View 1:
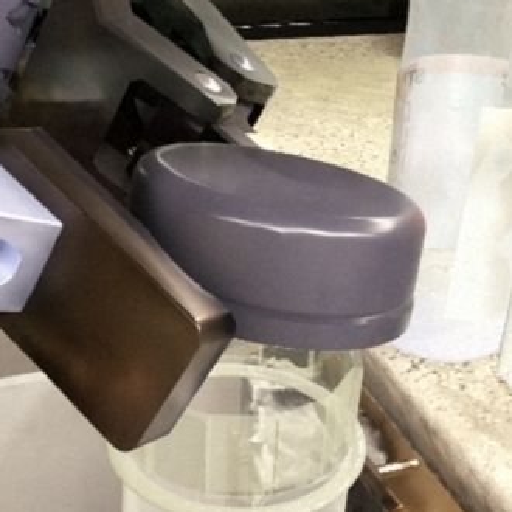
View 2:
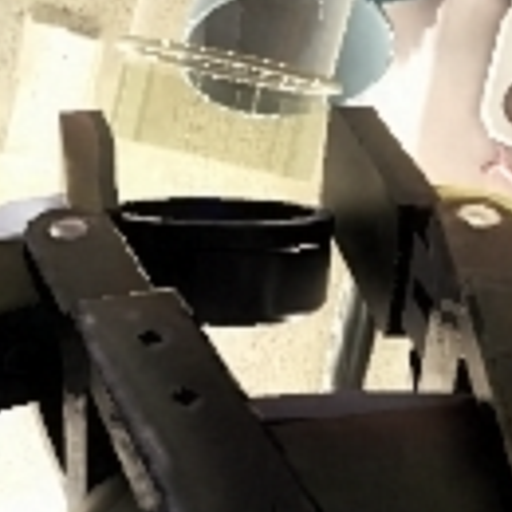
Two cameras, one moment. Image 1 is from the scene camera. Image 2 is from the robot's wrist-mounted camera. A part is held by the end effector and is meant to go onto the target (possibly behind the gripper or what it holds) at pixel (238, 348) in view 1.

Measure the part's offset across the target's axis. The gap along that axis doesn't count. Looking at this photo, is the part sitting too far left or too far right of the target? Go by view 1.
It's sitting too far right.

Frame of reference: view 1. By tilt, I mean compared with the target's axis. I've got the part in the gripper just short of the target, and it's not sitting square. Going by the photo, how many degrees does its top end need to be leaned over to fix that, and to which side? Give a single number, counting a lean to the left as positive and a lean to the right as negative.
7°

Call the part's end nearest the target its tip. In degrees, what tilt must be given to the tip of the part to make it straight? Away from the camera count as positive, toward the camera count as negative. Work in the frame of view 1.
+10°

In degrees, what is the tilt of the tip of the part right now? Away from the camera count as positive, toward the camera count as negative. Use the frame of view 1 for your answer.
-10°

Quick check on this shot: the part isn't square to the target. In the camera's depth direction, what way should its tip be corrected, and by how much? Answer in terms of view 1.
Away from the camera, 10°

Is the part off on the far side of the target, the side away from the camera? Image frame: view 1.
Yes

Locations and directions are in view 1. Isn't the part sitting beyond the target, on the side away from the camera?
Yes
